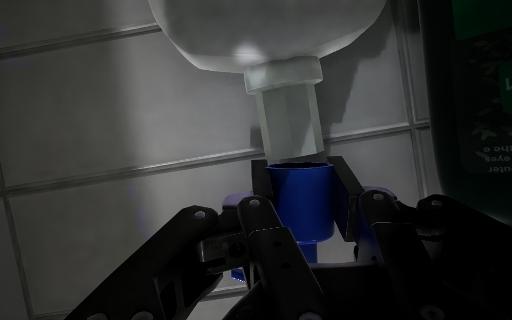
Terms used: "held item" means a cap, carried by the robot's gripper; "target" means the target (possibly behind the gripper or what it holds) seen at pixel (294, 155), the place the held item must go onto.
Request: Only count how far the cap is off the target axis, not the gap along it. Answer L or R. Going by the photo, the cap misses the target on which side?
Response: R
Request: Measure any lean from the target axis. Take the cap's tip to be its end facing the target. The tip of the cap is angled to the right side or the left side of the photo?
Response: It is angled to the right side.
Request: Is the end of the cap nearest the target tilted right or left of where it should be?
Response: right
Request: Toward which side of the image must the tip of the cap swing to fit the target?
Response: Left
